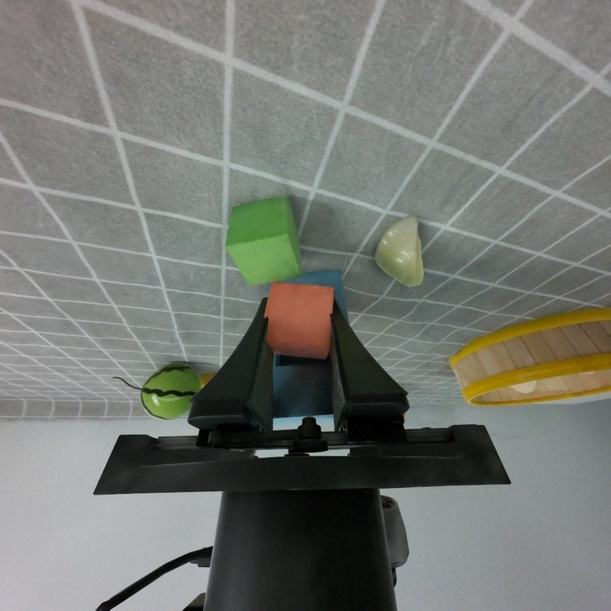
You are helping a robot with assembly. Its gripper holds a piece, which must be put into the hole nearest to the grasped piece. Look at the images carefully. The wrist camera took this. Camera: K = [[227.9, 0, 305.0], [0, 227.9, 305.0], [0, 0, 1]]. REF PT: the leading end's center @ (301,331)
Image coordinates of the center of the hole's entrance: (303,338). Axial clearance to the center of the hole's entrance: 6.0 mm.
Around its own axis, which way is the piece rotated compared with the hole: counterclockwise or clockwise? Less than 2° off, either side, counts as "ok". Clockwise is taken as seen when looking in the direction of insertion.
Clockwise

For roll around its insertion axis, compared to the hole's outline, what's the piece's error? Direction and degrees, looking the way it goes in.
Clockwise 9°

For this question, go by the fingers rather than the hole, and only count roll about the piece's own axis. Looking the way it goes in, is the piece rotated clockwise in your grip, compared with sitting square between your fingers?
Yes

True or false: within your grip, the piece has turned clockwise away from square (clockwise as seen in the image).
True

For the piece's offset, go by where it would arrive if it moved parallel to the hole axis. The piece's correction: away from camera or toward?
Toward the camera.

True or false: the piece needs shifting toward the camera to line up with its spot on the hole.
True

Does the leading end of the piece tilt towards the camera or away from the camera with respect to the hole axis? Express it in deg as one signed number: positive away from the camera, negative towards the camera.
12

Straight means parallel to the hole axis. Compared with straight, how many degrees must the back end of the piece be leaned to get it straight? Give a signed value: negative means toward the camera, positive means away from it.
+12°

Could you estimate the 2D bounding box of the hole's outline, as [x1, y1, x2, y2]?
[275, 312, 333, 367]

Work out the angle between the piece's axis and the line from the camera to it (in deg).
17°

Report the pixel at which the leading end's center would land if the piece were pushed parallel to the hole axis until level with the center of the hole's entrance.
(302,335)

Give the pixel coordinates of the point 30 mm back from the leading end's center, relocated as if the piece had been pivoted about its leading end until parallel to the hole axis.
(291,306)
